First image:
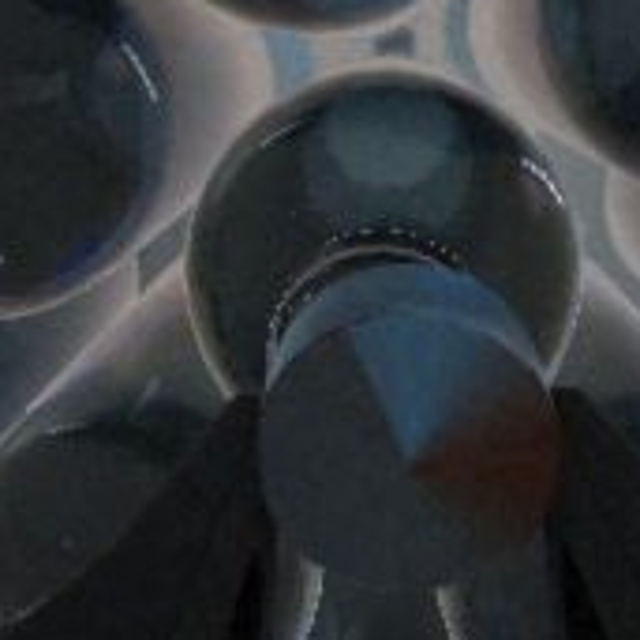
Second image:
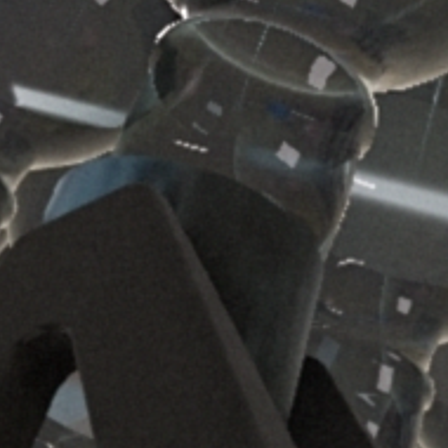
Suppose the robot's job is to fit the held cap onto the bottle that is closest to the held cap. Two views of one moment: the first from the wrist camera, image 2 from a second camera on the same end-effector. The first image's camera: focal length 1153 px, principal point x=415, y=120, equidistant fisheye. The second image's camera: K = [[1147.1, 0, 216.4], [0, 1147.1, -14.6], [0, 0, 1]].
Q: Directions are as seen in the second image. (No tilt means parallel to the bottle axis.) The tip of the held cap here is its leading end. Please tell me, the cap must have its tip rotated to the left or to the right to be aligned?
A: To the right.
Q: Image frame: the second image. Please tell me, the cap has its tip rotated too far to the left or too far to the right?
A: Too far to the left.
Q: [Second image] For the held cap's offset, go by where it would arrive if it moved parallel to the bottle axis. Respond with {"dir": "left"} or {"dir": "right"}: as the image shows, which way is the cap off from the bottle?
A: {"dir": "left"}
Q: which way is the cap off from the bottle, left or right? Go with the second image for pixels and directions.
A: left
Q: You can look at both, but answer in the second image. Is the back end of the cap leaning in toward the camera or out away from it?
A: toward
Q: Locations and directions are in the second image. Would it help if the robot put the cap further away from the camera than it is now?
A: Yes
